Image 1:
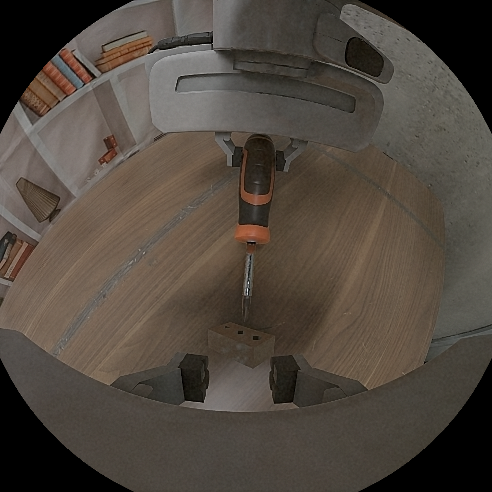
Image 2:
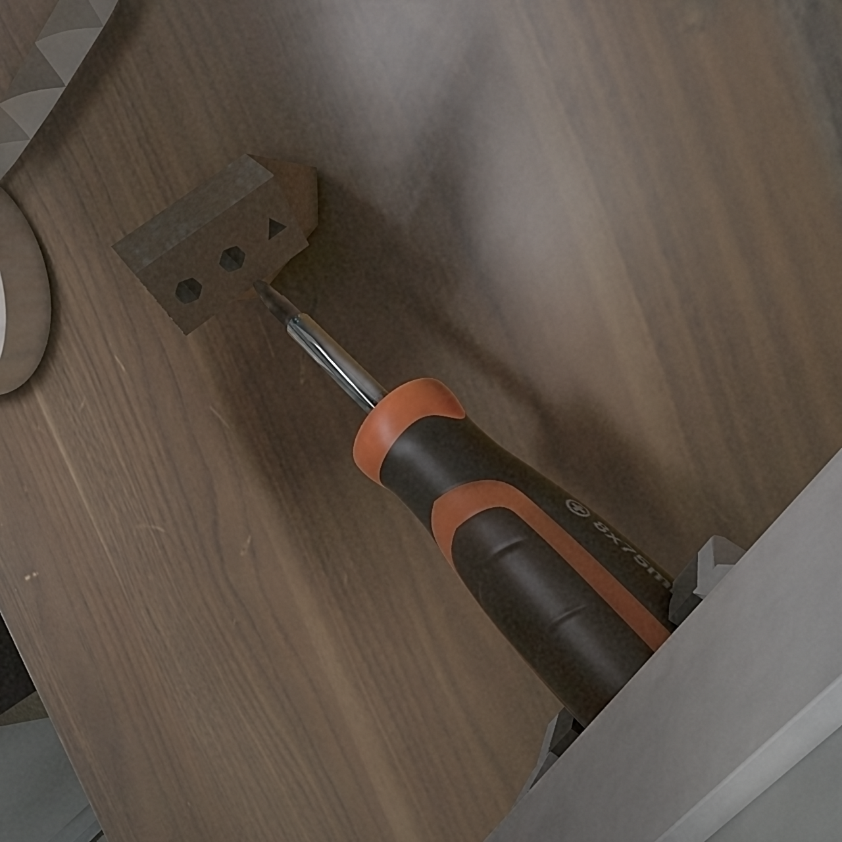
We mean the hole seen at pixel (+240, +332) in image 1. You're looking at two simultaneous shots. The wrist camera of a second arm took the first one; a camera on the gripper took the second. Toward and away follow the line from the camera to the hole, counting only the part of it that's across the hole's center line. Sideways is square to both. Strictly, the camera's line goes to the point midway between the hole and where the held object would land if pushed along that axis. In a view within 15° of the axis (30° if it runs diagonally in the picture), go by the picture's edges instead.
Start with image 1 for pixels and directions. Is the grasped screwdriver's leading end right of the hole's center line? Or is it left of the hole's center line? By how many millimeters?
3.5 mm right
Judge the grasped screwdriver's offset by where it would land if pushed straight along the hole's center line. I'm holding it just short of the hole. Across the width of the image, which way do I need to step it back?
To the left.
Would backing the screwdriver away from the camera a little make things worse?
Yes
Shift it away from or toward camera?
Toward
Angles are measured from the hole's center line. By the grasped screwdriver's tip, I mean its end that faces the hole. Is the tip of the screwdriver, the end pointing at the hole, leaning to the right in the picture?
No
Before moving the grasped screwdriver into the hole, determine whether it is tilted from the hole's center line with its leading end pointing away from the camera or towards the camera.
towards
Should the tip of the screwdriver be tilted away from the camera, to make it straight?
Yes
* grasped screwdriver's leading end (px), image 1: [244, 321]
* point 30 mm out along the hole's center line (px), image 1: [241, 299]
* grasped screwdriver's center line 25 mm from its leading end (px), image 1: [247, 294]
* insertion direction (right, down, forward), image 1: [-0.02, 1.00, -0.06]
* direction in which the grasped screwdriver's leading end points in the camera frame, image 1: [-0.09, 0.98, -0.16]
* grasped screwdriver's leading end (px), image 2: [256, 283]
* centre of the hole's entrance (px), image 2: [232, 259]
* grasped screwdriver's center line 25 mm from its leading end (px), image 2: [299, 325]
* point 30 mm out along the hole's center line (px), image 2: [278, 302]
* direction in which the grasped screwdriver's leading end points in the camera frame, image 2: [-0.64, -0.61, 0.46]
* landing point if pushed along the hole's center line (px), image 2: [244, 272]
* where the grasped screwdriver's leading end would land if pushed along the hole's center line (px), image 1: [244, 330]
